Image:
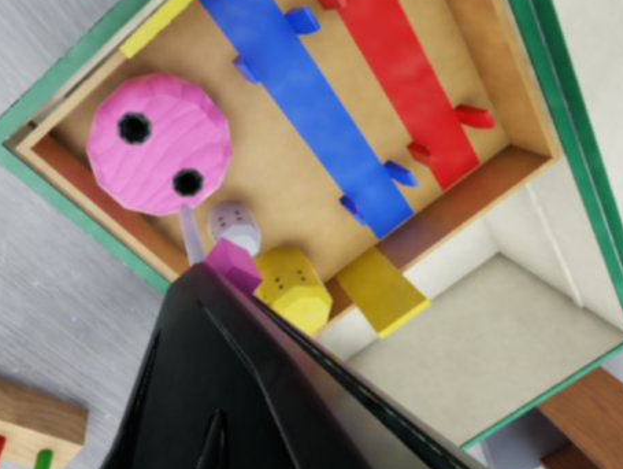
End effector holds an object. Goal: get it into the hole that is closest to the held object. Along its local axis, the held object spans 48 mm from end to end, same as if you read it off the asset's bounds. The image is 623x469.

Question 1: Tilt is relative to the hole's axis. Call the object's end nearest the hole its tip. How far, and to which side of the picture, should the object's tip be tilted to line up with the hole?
2° to the right
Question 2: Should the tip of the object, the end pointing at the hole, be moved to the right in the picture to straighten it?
Yes
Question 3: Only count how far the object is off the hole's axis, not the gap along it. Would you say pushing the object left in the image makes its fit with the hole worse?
Yes
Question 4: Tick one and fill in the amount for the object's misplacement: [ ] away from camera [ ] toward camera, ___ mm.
Away from camera, 3.3 mm
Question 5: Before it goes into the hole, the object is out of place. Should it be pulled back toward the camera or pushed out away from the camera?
Pulled back
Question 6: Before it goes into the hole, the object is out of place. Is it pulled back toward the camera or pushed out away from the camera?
Pushed out
